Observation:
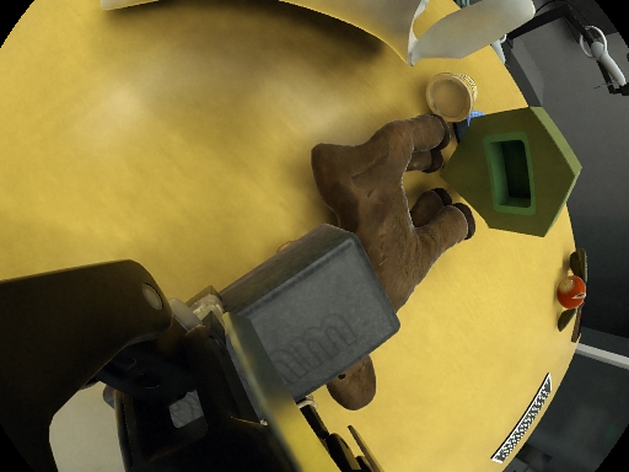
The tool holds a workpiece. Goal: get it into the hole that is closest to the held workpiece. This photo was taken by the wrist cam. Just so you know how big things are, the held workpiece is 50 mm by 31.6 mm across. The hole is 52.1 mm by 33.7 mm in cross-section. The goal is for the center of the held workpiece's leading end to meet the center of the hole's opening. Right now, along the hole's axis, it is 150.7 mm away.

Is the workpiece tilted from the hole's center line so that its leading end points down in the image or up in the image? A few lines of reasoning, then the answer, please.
Leading end at (366, 273)
30 mm back along its center line: (306, 316)
If it were straight, that would be at (300, 305)
The difference has a component of 13.6 px down in the image
At about 2.53 px/mm, that's 13.6 / 2.53 = 5.4 mm
Its back end leans asin(5.4 / 30) = 10° that way, so its leading end points up in the image
Answer: up

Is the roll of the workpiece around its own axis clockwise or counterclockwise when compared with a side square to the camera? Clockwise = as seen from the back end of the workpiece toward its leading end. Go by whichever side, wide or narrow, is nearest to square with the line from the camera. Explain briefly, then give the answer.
Across its leading end, its midline runs from (340, 225) to (386, 312)
Square to the camera, that would run from (332, 228) to (399, 319)
So it's rolled about 32° clockwise
Answer: clockwise

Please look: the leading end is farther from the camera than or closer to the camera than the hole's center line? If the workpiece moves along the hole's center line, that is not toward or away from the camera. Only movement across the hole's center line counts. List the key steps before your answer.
Leading end at (366, 273), hole at (510, 174)
Gap along the axis ≈ 150.7 mm
Pushed straight in, it lands at (519, 185)
Its miss has a component of 3.4 px closer to the camera
Scale that way ≈ 1.05 px/mm
Offset = 3.4 / 1.05 = 3.2 mm
Answer: closer

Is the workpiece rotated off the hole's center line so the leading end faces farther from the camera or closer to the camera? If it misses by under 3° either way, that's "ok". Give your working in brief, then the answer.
If it were straight, the workpiece would be seen about 66° from end-on
It's seen about 76° from end-on
Its back end leans 76 - 66 = 10° farther from the camera, so its leading end points closer to the camera
Answer: closer

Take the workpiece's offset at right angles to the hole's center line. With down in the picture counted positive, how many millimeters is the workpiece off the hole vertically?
11.2 mm

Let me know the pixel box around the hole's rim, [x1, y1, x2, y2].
[487, 139, 531, 208]

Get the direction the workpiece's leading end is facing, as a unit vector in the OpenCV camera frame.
[0.82, -0.55, 0.16]
